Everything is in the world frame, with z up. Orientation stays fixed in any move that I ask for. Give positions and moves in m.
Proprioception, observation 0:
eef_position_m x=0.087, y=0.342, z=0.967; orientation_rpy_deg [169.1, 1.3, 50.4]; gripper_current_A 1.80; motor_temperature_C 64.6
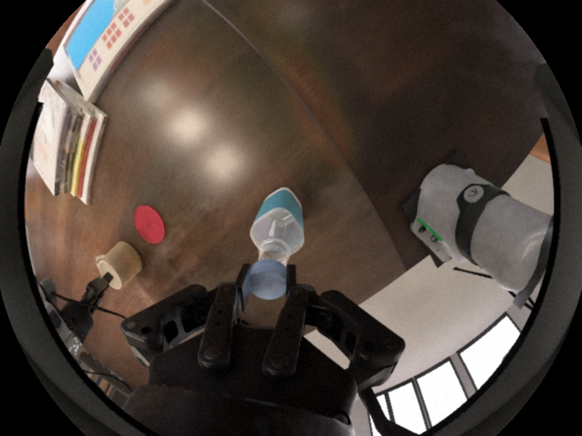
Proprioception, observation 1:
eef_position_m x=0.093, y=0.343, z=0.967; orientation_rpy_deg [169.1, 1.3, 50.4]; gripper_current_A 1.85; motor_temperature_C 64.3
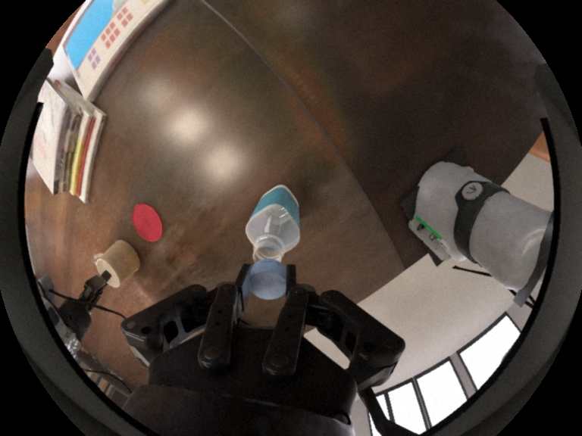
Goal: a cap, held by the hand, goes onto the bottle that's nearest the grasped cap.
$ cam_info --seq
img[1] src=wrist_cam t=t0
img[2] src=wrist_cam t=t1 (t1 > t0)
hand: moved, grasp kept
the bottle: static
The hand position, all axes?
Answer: x=0.093, y=0.343, z=0.967
